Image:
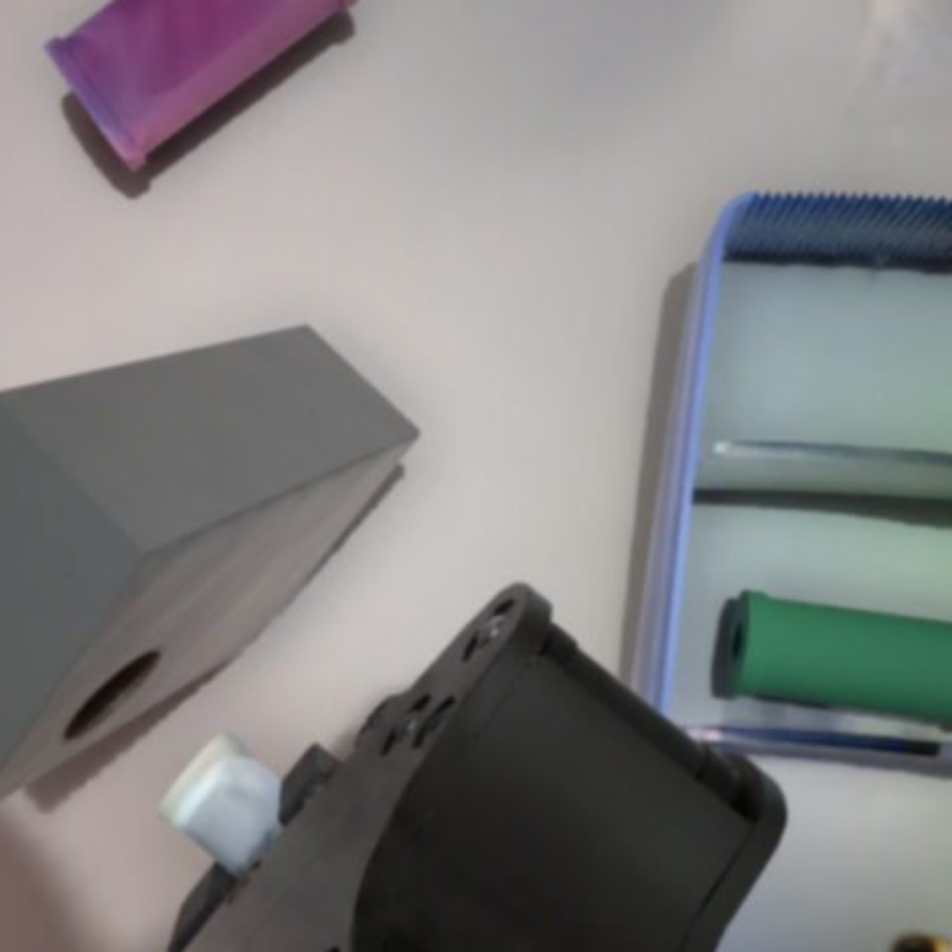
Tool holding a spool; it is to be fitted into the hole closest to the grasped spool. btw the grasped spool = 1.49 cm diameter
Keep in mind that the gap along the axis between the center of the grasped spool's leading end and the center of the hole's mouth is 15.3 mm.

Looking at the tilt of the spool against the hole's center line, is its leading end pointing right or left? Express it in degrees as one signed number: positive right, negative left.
-6
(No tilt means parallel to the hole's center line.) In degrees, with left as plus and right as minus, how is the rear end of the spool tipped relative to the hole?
-6°
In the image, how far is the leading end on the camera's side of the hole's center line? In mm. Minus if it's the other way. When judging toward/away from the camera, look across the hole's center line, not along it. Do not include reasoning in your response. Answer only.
-2
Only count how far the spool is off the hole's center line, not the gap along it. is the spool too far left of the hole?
no
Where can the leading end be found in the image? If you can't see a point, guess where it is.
(192, 772)
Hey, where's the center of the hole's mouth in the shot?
(112, 695)
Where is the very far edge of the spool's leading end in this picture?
(197, 777)
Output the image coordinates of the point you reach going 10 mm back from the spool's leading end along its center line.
(248, 819)
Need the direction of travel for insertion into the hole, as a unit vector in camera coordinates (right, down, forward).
[-0.70, -0.69, 0.18]
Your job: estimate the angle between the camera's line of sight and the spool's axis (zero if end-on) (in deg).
83°
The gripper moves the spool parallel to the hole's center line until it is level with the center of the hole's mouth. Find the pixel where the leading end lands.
(118, 693)
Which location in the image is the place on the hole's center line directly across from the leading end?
(187, 775)
